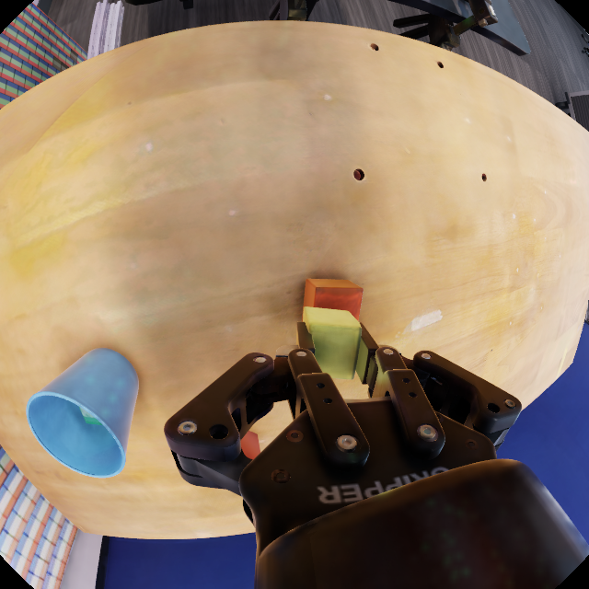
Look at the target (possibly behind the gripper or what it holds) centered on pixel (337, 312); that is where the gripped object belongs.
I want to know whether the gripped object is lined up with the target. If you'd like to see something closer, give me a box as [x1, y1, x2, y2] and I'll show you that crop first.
[230, 230, 420, 420]
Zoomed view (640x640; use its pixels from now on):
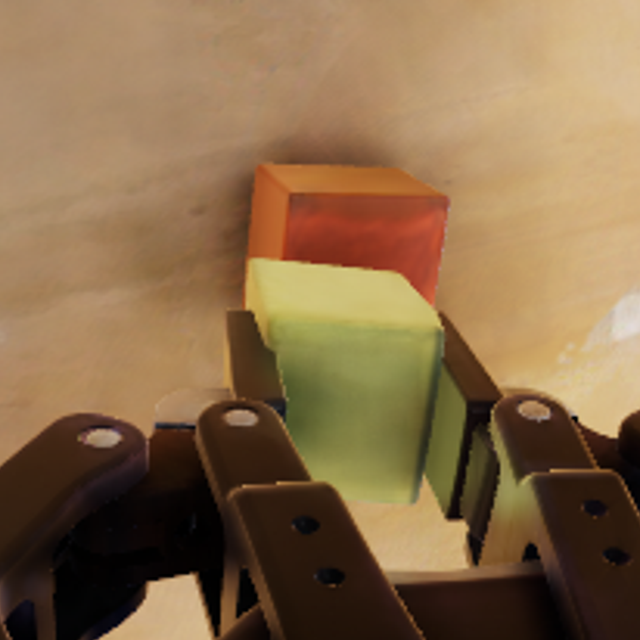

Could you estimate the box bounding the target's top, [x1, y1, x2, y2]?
[270, 192, 453, 363]

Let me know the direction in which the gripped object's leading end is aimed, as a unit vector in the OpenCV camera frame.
[0.04, -0.29, 0.96]

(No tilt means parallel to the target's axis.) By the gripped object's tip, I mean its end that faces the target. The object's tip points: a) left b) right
b

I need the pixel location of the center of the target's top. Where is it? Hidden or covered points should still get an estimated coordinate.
(363, 279)

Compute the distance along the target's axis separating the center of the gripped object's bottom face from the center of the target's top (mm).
16.3

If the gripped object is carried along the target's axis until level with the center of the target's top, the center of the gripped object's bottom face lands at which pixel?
(293, 313)

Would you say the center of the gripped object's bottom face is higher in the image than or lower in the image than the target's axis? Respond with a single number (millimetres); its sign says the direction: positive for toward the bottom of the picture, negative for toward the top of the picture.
6.1

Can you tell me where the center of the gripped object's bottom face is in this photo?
(318, 343)

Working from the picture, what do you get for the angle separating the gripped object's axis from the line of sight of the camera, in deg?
25

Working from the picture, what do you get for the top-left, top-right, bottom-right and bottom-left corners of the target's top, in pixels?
(287, 192), (453, 196), (429, 356), (270, 363)

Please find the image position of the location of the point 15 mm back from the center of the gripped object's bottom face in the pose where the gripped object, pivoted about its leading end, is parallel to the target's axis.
(345, 376)

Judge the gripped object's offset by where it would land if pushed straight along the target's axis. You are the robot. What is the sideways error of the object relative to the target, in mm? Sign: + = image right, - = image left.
-15.2 mm

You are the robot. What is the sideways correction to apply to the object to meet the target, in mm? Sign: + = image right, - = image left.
+15.2 mm

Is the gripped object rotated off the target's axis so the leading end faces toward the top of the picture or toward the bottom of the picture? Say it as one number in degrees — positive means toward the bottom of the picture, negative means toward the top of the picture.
-1
